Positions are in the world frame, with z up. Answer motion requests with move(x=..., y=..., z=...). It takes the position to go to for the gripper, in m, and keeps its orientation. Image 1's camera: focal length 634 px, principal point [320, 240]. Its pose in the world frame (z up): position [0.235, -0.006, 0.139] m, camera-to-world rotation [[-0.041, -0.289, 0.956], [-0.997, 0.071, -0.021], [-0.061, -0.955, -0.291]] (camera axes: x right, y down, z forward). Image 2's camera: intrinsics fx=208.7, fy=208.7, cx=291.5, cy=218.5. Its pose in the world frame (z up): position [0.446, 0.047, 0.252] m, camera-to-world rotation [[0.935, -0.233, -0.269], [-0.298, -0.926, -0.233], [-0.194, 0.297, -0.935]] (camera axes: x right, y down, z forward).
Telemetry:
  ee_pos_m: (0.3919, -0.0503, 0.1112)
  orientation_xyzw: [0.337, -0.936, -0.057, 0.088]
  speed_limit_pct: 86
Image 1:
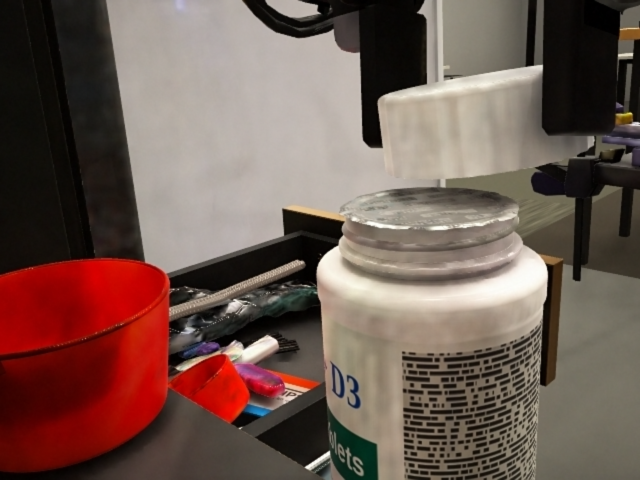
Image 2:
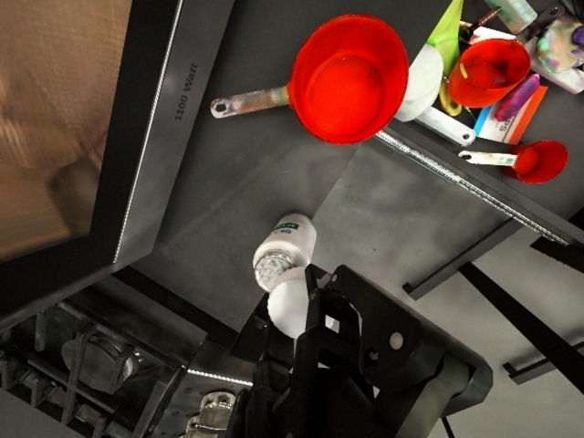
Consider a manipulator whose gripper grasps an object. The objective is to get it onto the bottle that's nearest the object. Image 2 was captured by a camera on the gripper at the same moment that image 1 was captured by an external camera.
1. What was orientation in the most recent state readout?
[0.337, -0.936, -0.057, 0.088]
